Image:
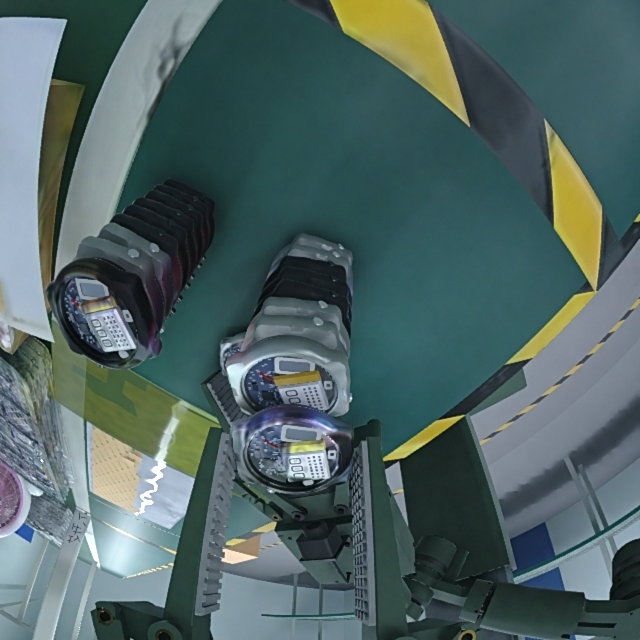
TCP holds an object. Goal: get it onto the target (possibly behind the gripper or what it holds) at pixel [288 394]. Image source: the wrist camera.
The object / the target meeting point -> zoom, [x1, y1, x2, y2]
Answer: [180, 280, 430, 530]
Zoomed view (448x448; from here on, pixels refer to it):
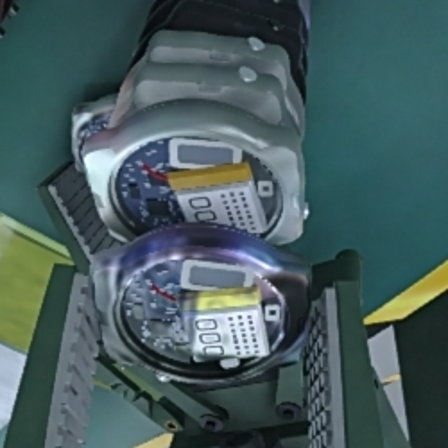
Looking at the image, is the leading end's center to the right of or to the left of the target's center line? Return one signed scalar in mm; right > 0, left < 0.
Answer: 4.0
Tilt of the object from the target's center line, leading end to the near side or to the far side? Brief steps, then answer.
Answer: Leading end at [203, 295]
10 mm back along its center line: [200, 326]
If it were straight, that would be at [199, 333]
The difference has a component of 5.4 px to the near side
At about 2.26 px/mm, that's 5.4 / 2.26 = 2.4 mm
Its back end leans asin(2.4 / 10) = 14° that way, so its leading end points to the far side
Answer: Far side
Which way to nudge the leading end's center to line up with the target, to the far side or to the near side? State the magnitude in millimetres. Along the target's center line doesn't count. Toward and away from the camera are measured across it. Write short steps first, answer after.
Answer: Leading end at [203, 295], target at [195, 204]
Gap along the axis ≈ 10.2 mm
Pushed straight on, it lands at [206, 260]
Its miss has a component of 54.1 px to the far side
Scale that way ≈ 2.8 px/mm
Offset = 54.1 / 2.8 = 19.3 mm
Answer: 19.3 mm to the near side
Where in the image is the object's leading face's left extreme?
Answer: [108, 283]
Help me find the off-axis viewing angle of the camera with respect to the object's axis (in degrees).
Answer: 43
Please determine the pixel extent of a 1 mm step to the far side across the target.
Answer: 3.1
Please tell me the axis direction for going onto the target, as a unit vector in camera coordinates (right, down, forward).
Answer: [0.02, -0.55, 0.83]
